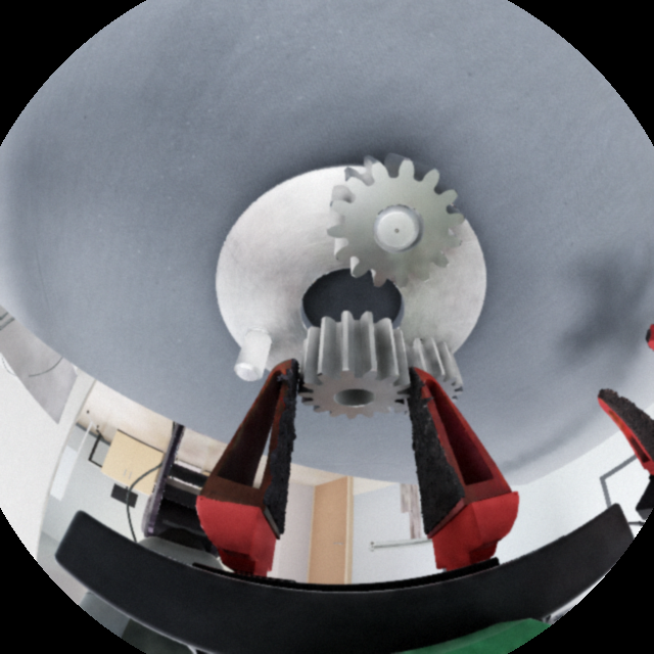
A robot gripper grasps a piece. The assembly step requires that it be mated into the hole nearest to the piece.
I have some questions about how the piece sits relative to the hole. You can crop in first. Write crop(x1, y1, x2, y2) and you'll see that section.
crop(290, 230, 480, 420)
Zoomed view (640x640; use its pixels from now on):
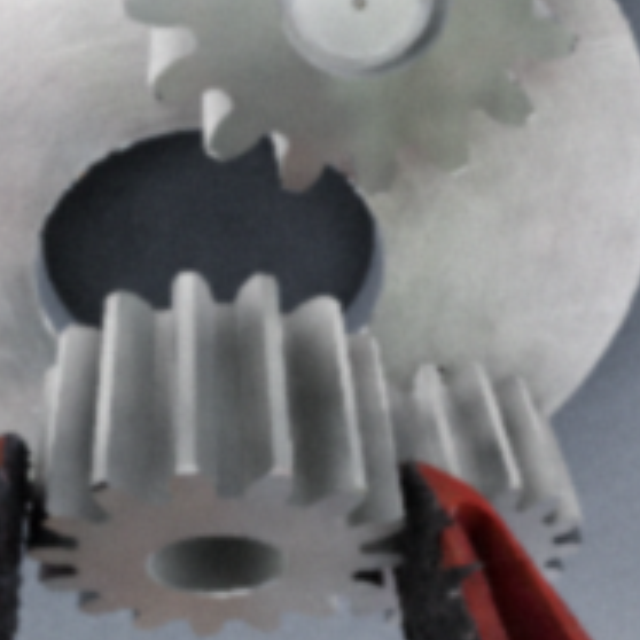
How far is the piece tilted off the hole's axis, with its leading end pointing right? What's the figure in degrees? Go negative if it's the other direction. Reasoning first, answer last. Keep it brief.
Leading end at (214, 387)
20 mm back along its center line: (217, 527)
If it were straight, that would be at (218, 516)
The difference has a component of 1.9 px left
At about 8.9 px/mm, that's 1.9 / 8.9 = 0.2 mm
Its rear end leans asin(0.2 / 20) = 1° that way, so its leading end points right
Answer: 1
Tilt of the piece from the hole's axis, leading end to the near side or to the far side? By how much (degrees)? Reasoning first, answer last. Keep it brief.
Leading end at (214, 387)
20 mm back along its center line: (217, 527)
If it were straight, that would be at (218, 516)
The difference has a component of 12.4 px to the far side
At about 5.11 px/mm, that's 12.4 / 5.11 = 2.4 mm
Its rear end leans asin(2.4 / 20) = 7° that way, so its leading end points to the near side
Answer: near side, 7°
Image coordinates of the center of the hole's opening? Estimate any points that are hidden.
(210, 284)
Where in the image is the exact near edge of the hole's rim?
(202, 129)
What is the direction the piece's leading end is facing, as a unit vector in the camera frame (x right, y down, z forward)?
[0.05, -0.75, 0.66]
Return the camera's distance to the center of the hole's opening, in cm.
12.5 cm
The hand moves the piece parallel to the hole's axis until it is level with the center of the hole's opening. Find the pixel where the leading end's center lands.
(210, 284)
